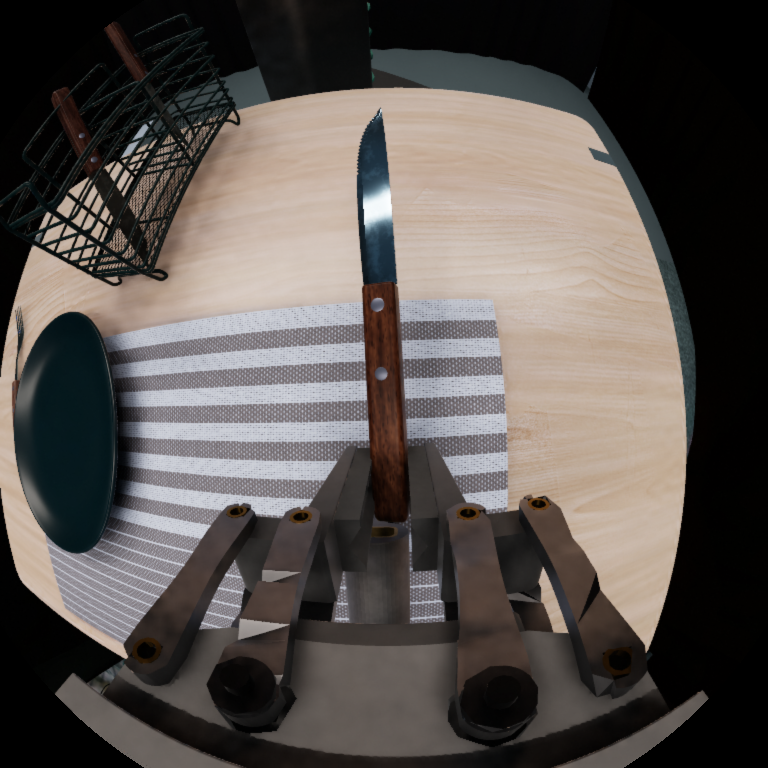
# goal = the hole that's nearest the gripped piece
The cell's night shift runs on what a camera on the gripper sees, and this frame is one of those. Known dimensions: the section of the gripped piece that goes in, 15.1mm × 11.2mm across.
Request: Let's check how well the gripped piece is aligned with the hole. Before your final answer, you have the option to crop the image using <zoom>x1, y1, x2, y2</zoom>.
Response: <zoom>290, 420, 470, 600</zoom>
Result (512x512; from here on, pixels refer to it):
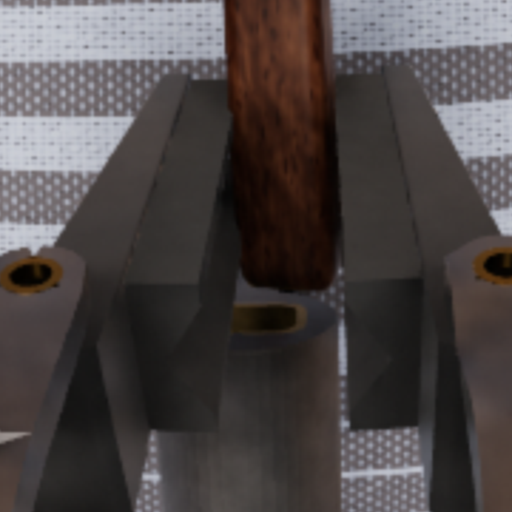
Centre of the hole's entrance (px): [243, 318]
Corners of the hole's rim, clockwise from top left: [196, 305], [297, 304], [295, 330], [185, 331]
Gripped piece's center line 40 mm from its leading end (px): [278, 27]
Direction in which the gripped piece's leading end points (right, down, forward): [0.05, 1.00, 0.01]
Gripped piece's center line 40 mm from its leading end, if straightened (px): [283, 23]
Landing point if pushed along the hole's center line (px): [293, 316]
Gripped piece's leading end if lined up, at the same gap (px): [242, 284]

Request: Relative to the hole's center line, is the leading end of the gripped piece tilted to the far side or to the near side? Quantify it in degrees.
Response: Far side, 8°

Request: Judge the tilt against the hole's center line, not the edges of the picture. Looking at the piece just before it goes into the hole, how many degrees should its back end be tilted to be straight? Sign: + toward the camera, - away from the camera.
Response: -8°

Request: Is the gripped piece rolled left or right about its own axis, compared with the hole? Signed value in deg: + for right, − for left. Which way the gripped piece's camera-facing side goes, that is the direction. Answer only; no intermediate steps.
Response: -14

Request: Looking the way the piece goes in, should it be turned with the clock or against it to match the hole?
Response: Against it

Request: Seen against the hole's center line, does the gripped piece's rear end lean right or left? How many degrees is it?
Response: Left, 1°

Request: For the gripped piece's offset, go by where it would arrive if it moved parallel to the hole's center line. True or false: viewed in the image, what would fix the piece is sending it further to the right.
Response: False

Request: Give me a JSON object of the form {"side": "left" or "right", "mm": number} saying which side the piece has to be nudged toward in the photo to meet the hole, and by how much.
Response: {"side": "left", "mm": 7.6}

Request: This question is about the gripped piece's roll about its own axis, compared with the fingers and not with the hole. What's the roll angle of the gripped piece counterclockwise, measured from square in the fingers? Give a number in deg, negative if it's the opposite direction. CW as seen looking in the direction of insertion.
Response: -13
